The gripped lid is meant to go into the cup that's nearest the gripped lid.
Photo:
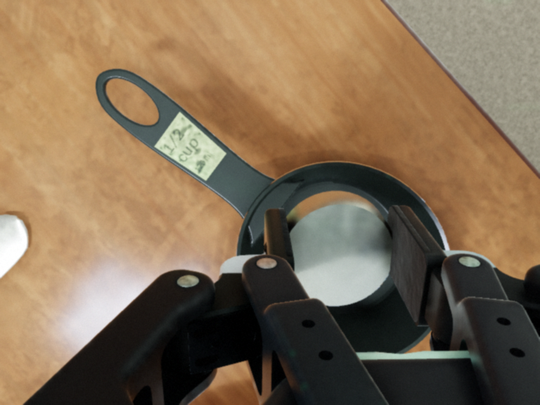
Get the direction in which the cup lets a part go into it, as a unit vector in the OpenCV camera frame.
[0.04, -0.14, 0.99]
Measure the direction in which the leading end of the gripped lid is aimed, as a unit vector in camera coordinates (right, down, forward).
[-0.04, -0.33, 0.94]
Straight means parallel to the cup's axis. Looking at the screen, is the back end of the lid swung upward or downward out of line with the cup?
downward
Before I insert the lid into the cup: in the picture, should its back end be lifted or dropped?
Lifted
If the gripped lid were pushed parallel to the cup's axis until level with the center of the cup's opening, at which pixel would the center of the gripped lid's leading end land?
(326, 227)
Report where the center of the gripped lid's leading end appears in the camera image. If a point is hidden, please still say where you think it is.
(333, 243)
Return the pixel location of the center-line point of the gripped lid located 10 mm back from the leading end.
(337, 256)
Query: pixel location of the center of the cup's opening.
(343, 266)
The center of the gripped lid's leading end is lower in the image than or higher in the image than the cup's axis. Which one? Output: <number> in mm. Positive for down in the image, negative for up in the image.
-16.2
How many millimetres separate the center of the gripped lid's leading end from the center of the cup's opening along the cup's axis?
30.2 mm
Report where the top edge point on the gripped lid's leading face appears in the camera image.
(335, 190)
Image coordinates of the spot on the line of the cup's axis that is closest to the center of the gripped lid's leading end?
(352, 289)
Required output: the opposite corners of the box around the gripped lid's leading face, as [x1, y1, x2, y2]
[277, 190, 388, 292]
